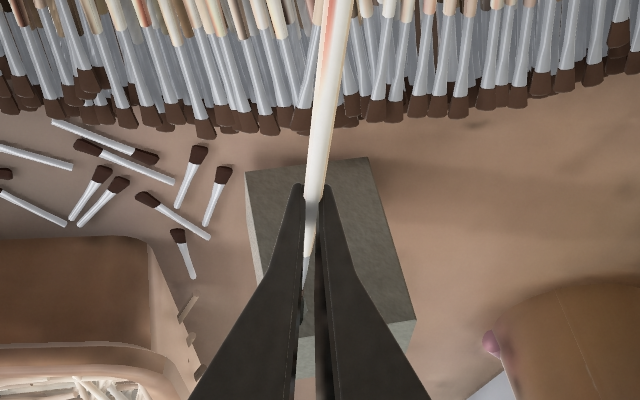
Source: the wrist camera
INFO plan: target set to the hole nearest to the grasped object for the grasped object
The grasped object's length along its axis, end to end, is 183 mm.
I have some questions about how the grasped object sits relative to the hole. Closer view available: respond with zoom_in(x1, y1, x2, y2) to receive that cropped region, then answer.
zoom_in(250, 270, 350, 370)
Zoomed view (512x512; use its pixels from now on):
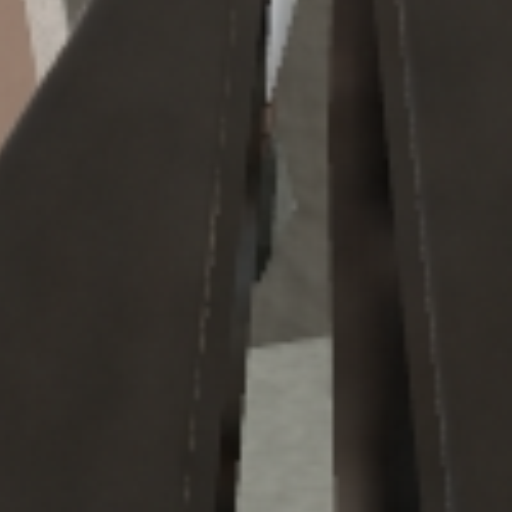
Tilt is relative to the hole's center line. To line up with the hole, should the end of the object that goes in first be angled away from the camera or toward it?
toward
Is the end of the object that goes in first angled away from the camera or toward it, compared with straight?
away
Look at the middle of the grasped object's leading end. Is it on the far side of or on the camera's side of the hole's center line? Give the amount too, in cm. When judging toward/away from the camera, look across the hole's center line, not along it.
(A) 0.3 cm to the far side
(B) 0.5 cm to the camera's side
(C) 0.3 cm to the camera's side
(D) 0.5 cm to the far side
A
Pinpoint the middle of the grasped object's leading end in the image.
(256, 115)
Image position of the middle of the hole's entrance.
(244, 210)
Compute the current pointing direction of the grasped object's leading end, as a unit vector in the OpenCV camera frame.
[-0.06, 0.39, 0.92]
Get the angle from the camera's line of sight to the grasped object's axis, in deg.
16°
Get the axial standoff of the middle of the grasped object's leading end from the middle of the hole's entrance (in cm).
0.8 cm
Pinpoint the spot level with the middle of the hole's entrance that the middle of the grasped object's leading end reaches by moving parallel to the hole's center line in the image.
(252, 176)
